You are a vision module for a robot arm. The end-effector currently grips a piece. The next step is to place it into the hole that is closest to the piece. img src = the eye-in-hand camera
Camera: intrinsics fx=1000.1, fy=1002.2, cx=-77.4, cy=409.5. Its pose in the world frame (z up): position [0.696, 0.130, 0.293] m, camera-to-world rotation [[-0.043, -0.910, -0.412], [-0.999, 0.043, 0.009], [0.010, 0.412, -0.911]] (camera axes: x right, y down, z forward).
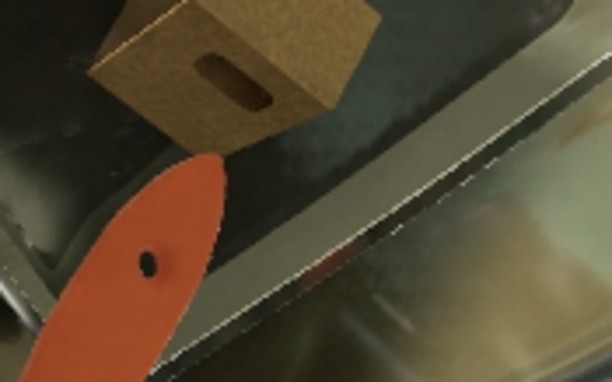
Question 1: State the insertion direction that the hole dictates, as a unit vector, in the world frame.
[0.70, -0.53, -0.48]
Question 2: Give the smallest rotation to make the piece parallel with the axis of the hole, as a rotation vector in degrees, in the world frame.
[2, 2, 1]
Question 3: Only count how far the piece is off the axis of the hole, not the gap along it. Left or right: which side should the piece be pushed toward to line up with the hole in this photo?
left
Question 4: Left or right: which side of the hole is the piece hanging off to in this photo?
right
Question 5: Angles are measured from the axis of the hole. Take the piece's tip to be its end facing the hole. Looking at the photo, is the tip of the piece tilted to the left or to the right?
To the right.
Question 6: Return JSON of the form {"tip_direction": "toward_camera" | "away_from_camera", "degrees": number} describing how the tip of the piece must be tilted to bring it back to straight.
{"tip_direction": "away_from_camera", "degrees": 2.4}
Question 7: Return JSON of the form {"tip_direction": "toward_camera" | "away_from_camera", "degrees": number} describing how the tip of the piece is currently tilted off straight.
{"tip_direction": "toward_camera", "degrees": 2.4}
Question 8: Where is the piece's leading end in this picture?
(212, 157)
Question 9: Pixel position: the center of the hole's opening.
(233, 83)
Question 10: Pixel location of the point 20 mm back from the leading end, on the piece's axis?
(162, 239)
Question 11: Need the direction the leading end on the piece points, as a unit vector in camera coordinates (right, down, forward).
[0.53, -0.84, 0.10]
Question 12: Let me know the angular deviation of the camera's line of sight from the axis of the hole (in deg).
58.3
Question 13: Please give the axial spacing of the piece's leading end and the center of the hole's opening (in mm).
17.9
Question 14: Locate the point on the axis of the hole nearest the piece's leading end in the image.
(194, 154)
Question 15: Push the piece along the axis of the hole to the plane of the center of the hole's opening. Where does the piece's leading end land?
(251, 86)
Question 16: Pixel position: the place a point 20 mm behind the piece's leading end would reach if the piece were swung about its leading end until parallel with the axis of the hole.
(167, 240)
